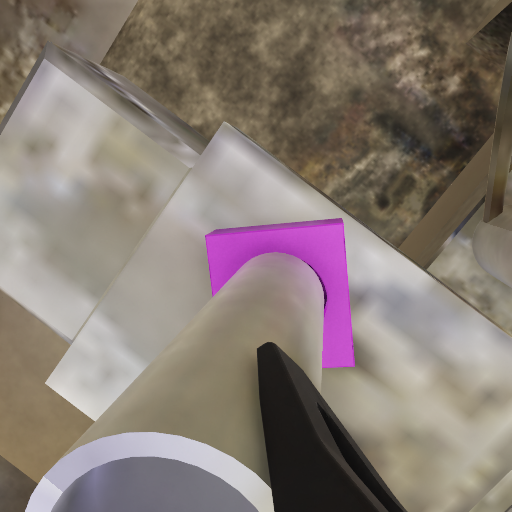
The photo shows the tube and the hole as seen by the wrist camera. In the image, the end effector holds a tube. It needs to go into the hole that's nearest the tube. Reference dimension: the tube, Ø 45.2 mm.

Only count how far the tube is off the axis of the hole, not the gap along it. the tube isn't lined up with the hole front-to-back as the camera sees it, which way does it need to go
back, away from the camera

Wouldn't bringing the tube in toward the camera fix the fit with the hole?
No

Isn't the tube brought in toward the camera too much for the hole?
Yes

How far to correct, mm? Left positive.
-1.9 mm

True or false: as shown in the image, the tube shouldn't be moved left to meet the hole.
True
